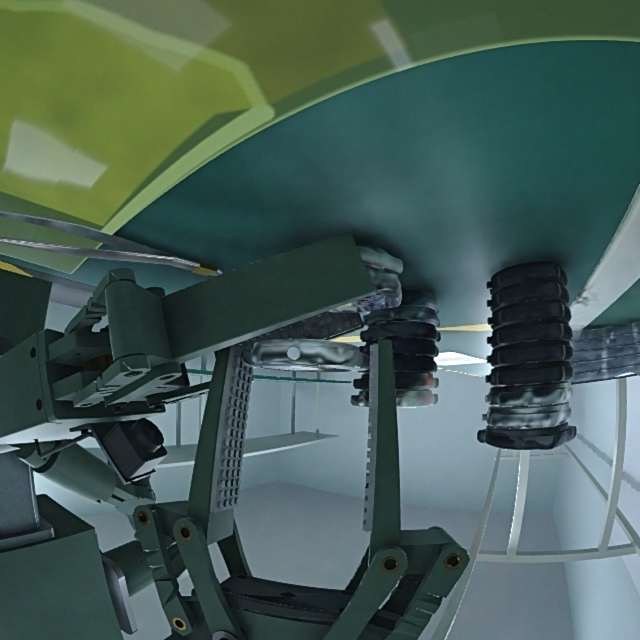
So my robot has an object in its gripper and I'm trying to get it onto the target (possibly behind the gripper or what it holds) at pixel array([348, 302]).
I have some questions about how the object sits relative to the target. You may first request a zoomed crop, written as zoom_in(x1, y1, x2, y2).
zoom_in(130, 130, 450, 450)
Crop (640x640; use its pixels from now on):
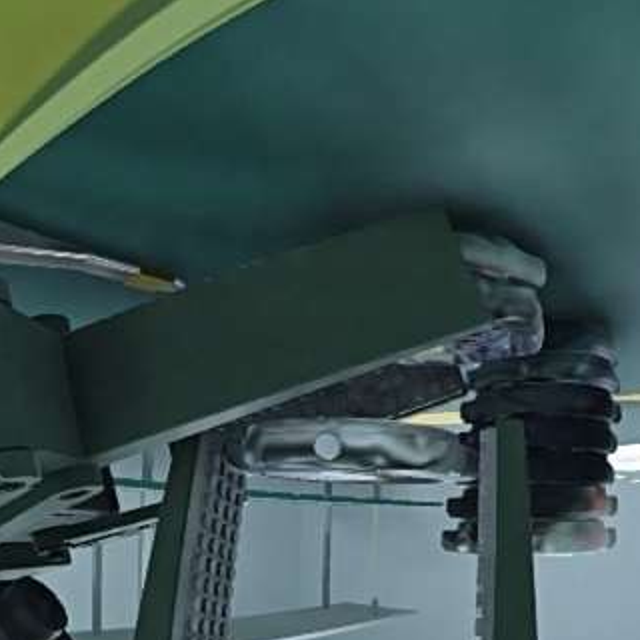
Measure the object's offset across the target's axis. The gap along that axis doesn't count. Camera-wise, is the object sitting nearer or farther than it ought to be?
nearer
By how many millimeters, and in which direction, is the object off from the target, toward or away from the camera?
6.6 mm toward the camera
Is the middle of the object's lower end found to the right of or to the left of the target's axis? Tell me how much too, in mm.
left, 17.2 mm
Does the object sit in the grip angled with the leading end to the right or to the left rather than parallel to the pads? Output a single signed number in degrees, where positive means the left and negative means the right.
0
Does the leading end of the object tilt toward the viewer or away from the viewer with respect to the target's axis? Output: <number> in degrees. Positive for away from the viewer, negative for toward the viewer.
0
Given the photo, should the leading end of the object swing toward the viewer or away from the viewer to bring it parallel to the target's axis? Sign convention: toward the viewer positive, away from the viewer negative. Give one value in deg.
0
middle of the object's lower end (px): [353, 432]
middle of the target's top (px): [436, 345]
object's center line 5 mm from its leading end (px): [352, 456]
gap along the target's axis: 20.4 mm
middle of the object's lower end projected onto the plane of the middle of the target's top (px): [356, 335]
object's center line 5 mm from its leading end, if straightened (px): [352, 456]
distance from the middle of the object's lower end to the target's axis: 18.4 mm
